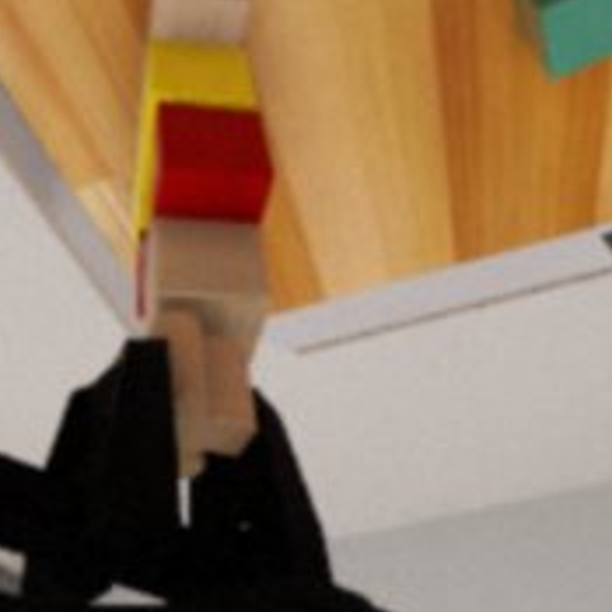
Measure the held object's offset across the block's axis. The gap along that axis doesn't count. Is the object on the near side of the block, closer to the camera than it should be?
Yes
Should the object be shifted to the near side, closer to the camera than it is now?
No
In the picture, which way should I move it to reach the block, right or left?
right
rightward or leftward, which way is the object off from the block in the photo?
leftward
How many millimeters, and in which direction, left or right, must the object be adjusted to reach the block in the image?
8.1 mm, right
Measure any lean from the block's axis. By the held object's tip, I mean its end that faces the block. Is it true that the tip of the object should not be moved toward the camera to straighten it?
No
